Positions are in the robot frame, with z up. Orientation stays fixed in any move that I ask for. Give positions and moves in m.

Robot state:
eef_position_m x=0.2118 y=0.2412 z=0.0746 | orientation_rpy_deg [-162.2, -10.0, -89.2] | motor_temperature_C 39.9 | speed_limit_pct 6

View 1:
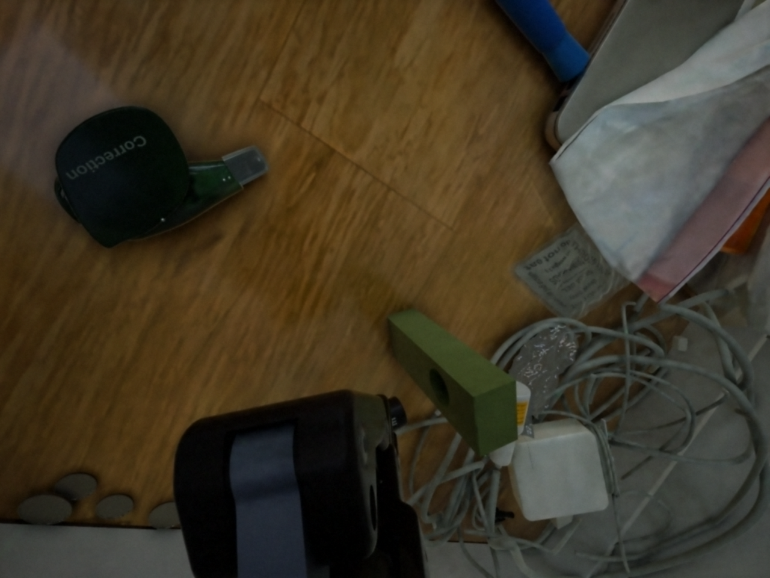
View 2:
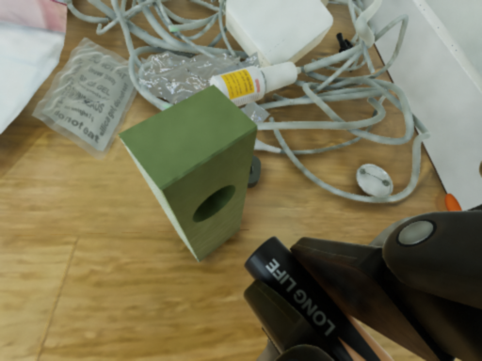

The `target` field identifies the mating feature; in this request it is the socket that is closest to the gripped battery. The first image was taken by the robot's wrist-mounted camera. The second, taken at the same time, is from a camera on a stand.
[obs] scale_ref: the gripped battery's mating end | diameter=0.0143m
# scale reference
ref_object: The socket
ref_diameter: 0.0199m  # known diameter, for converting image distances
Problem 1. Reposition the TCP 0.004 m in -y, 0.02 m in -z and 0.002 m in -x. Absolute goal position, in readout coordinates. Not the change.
x=0.2098 y=0.2372 z=0.0546
